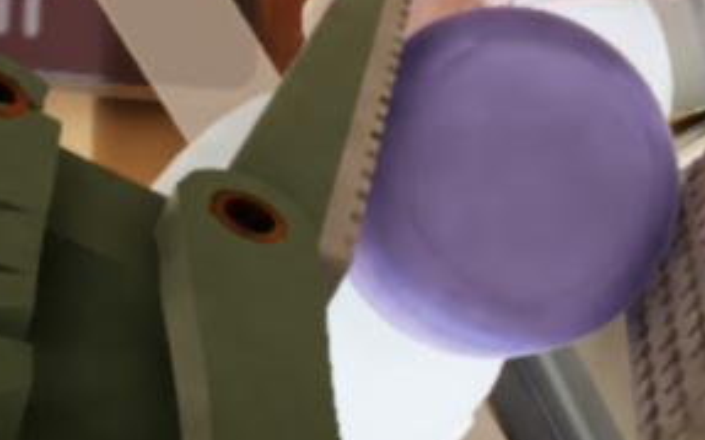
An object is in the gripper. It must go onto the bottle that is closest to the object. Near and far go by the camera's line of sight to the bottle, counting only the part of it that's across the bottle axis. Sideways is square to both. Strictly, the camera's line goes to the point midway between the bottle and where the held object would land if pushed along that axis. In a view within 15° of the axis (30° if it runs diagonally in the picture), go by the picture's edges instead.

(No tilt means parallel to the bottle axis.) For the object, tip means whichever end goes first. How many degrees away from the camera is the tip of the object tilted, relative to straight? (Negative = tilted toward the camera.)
6.8°
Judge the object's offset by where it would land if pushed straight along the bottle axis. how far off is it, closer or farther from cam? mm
closer, 4 mm
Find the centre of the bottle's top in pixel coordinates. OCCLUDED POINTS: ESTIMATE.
(430, 220)
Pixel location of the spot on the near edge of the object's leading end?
(343, 273)
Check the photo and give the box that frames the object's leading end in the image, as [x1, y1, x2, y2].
[321, 31, 638, 359]
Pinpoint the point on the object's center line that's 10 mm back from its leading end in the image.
(508, 179)
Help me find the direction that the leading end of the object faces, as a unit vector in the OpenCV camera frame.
[-0.25, 0.17, 0.95]
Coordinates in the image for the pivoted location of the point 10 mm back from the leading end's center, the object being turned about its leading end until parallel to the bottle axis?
(515, 174)
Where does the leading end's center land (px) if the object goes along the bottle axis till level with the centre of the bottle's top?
(408, 236)
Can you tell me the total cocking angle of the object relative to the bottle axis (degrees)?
6.8°
